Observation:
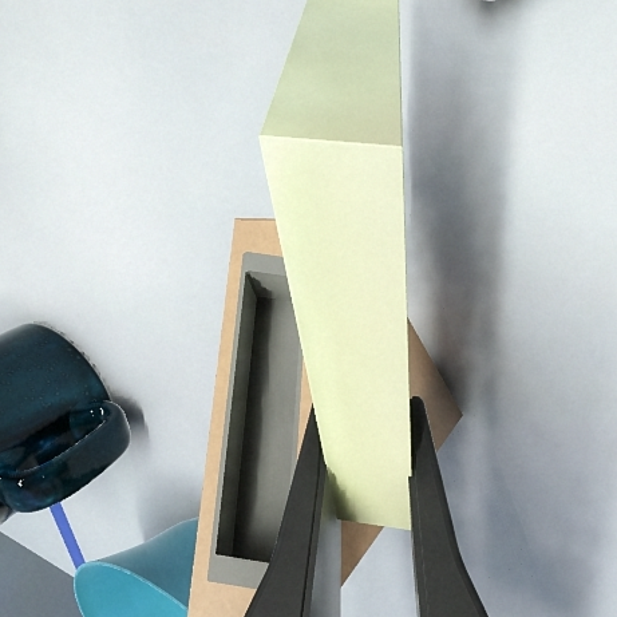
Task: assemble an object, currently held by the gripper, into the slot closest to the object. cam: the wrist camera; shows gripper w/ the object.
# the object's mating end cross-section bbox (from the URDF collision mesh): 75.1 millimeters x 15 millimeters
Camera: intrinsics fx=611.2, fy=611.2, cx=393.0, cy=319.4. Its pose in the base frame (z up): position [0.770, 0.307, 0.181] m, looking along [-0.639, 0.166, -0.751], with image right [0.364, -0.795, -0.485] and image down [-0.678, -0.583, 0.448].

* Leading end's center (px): (377, 380)
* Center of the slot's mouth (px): (263, 403)
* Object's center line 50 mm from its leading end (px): (374, 189)
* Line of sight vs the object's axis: 42 degrees
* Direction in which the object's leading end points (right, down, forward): [0.00, 0.74, 0.68]
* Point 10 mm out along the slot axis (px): (256, 392)
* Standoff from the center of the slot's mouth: 17.3 mm
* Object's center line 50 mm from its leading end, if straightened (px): (377, 282)
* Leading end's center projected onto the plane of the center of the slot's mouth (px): (377, 400)
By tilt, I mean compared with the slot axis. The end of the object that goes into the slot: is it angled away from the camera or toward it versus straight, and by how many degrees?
Toward the camera, 23°
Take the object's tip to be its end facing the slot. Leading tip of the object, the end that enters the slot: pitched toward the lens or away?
Toward the lens
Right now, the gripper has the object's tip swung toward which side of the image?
Left
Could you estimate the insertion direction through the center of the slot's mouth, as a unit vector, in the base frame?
[-0.86, -0.06, -0.50]
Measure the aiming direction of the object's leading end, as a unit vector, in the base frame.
[-0.93, -0.31, -0.18]
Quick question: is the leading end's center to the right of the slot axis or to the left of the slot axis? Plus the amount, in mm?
Right, 27.8 mm
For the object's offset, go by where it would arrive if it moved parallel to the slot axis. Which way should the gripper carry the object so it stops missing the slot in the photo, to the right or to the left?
It should carry it to the left.
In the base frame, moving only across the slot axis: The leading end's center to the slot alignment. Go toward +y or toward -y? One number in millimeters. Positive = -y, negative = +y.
-22.6
